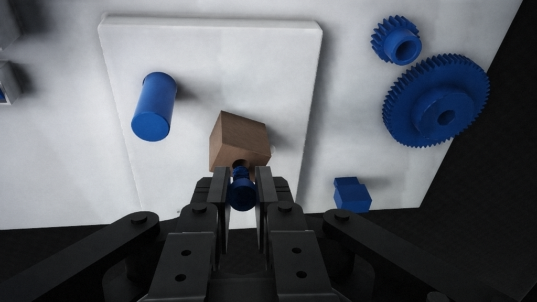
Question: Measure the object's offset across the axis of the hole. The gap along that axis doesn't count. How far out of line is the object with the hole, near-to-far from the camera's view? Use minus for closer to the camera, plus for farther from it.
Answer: +1.6 mm

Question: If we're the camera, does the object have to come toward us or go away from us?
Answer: toward us

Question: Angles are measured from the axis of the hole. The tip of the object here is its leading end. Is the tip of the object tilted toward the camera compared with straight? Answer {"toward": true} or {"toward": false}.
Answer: {"toward": false}

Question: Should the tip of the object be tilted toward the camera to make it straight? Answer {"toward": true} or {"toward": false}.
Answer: {"toward": true}

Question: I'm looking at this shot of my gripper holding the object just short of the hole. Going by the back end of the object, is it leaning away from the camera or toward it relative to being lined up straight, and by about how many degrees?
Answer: Toward the camera, 19°
